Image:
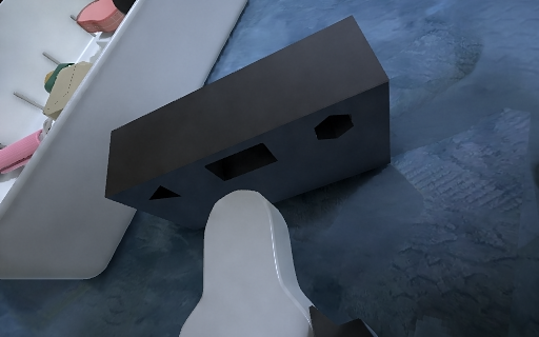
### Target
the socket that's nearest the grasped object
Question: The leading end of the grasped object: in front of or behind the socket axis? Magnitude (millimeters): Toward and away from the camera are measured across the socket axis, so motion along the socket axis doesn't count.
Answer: 8.0 mm in front

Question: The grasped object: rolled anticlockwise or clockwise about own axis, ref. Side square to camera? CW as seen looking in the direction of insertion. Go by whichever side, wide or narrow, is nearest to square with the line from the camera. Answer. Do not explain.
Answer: anticlockwise

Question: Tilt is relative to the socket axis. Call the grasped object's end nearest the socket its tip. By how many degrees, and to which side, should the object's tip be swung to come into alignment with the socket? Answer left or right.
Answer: 6 degrees, left

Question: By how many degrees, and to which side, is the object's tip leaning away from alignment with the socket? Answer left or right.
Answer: 6 degrees, right

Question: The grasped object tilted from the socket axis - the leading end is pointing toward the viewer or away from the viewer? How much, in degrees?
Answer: 1° away

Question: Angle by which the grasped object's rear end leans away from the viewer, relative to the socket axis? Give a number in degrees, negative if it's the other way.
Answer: -1

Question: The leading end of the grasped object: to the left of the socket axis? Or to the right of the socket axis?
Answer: left
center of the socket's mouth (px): x=241, y=163
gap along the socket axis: 21.8 mm
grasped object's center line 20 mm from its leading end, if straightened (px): x=253, y=243
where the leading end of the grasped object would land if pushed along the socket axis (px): x=238, y=155
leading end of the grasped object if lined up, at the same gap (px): x=249, y=204
